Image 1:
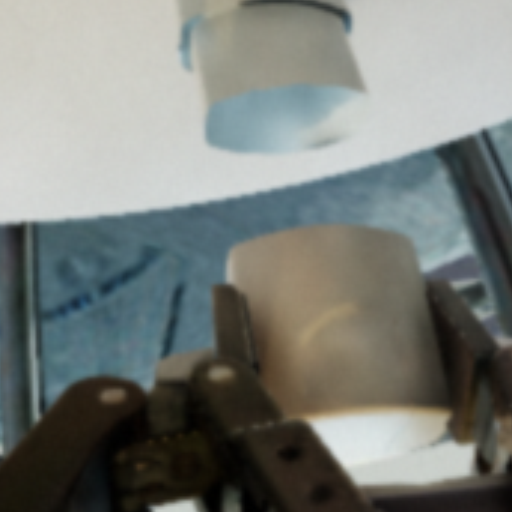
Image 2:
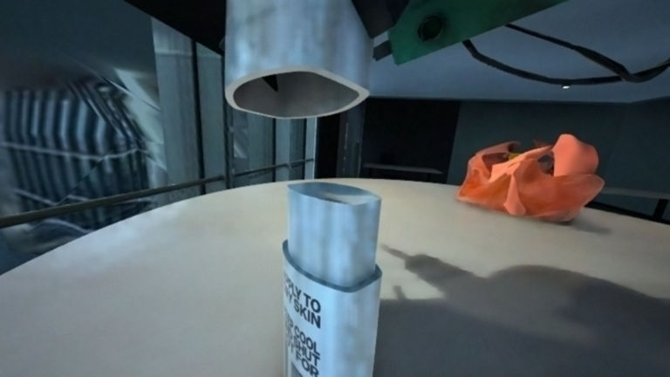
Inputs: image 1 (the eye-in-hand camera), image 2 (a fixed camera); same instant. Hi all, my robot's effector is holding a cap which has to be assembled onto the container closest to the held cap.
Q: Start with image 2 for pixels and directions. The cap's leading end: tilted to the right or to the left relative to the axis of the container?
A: Left

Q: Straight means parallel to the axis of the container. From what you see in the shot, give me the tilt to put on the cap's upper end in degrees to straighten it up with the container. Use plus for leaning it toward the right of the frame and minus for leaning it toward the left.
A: -1.8°

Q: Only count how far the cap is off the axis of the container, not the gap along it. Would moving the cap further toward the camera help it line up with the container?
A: No

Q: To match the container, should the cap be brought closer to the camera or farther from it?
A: Farther

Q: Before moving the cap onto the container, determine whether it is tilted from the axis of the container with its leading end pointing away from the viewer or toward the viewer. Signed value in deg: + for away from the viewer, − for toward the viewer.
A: -7.3
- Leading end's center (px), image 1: [320, 262]
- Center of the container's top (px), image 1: [288, 121]
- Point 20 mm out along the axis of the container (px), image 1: [306, 191]
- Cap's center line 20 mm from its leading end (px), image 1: [332, 335]
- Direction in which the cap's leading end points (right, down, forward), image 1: [-0.03, -0.79, 0.61]
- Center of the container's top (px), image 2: [329, 189]
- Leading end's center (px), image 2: [289, 103]
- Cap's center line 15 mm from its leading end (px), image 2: [292, 45]
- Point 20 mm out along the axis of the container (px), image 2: [331, 135]
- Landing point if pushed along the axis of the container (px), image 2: [289, 199]
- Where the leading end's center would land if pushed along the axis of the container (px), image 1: [297, 169]

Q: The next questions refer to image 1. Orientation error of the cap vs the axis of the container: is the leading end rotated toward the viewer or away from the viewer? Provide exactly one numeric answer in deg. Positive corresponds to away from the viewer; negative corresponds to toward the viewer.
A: 6.8
